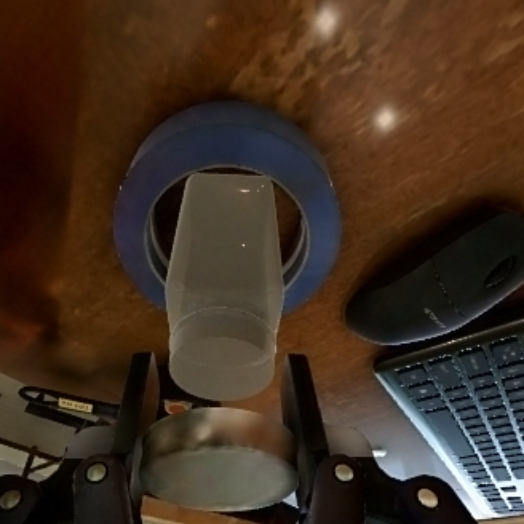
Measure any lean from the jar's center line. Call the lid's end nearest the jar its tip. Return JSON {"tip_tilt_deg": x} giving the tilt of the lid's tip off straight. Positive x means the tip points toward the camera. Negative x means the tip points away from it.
{"tip_tilt_deg": -3}

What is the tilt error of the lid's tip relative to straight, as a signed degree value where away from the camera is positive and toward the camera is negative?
+3°
